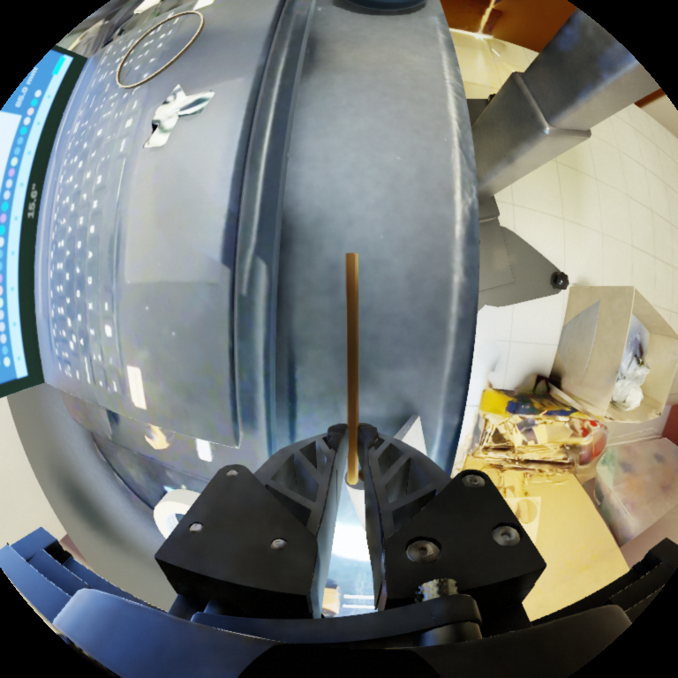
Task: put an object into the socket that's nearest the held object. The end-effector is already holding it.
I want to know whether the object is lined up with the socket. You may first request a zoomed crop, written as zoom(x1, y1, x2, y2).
zoom(310, 420, 410, 520)
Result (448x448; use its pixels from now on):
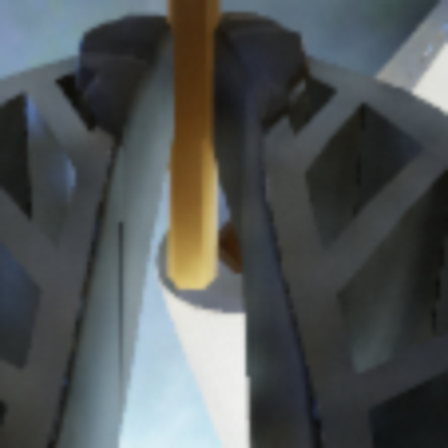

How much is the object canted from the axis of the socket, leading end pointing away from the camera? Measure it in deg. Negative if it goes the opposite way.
3

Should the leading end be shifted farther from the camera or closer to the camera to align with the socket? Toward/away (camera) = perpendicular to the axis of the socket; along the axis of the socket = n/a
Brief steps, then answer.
Leading end at [192, 276], socket at [266, 236]
Gap along the axis ≈ 2.8 mm
Pushed straight in, it lands at [199, 295]
Its miss has a component of 35.4 px closer to the camera
Scale that way ≈ 5.67 px/mm
Offset = 35.4 / 5.67 = 6.2 mm
Answer: farther

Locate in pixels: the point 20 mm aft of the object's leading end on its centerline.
[193, 118]

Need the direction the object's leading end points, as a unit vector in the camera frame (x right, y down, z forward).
[0.02, 0.98, 0.20]

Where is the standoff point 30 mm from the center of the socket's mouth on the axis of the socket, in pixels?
[194, 5]
